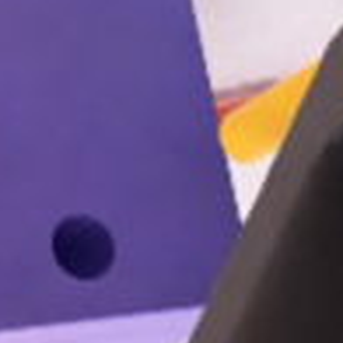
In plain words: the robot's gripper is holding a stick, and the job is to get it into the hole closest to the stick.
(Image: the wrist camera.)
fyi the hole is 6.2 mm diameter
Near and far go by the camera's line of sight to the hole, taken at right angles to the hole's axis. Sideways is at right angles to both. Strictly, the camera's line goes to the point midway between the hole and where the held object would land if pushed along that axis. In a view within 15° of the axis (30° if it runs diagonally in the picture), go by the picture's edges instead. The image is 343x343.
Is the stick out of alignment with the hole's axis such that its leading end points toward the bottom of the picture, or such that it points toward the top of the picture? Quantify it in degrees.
Up, 2.4 degrees
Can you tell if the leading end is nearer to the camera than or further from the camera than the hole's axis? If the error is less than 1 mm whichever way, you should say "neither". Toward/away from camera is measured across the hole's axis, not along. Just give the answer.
Further
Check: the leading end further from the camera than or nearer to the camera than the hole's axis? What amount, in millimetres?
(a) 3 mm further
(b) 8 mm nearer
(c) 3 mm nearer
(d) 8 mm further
d
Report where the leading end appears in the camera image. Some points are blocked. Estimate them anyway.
[242, 138]
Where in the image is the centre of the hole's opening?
[83, 247]
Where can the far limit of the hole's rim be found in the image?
[108, 230]
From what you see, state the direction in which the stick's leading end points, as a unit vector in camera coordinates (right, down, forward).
[-0.57, 0.31, 0.76]
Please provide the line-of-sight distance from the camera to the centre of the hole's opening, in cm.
17.2 cm
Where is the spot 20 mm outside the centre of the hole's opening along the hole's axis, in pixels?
[188, 175]
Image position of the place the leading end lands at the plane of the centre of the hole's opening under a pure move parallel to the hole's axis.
[143, 206]
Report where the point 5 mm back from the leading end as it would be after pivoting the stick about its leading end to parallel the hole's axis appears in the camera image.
[272, 118]
